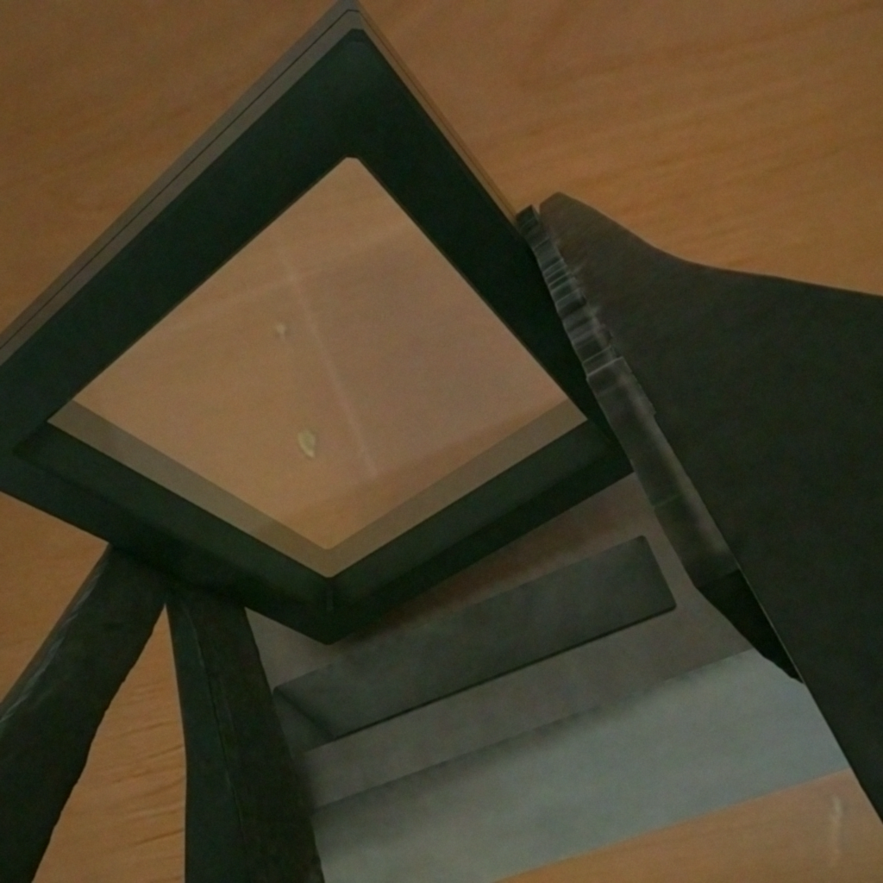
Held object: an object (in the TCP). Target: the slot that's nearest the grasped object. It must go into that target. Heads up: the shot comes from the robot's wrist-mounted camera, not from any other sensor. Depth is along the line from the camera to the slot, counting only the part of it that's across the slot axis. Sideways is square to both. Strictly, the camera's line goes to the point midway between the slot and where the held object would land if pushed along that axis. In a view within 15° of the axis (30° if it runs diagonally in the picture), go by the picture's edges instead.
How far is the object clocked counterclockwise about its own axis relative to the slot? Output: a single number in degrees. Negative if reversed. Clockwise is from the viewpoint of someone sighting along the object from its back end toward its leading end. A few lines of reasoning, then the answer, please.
Across its leading end, its midline runs from (327, 616) to (664, 416)
Matched to the slot, that would run from (327, 619) to (662, 413)
So it's rolled about 1° clockwise
Answer: -1
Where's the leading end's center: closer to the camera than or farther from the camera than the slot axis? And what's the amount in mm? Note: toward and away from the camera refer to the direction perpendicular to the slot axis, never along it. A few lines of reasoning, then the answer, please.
Leading end at (479, 526), slot at (451, 652)
Gap along the axis ≈ 9.4 mm
Pushed straight in, it lands at (501, 559)
Its miss has a component of 41.1 px farther from the camera
Scale that way ≈ 4.39 px/mm
Offset = 41.1 / 4.39 = 9.4 mm
Answer: Farther, 9.4 mm
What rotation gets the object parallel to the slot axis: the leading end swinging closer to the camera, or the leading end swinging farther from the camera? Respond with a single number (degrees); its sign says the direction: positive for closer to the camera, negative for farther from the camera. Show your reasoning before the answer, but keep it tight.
If it were straight, the object would be seen about 48° from end-on
It's seen about 45° from end-on
Its back end leans 48 - 45 = 3° closer to the camera, so its leading end points farther from the camera
Answer: 3
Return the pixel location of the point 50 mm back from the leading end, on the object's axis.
(251, 350)
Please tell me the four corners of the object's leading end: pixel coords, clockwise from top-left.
(326, 585), (648, 388), (682, 447), (328, 649)
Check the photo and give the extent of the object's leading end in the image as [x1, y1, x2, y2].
[326, 388, 682, 649]
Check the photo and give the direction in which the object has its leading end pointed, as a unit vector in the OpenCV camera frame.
[0.60, 0.51, 0.62]
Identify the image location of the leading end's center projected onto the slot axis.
(424, 621)
